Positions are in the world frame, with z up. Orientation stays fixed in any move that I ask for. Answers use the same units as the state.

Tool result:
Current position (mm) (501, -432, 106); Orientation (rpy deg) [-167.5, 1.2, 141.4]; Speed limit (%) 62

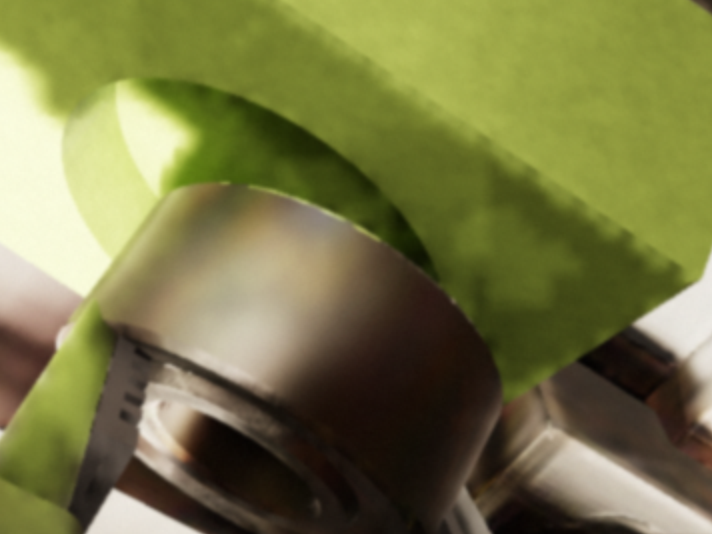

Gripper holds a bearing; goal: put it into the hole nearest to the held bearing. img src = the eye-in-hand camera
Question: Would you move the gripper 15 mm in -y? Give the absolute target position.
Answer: (501, -447, 106)
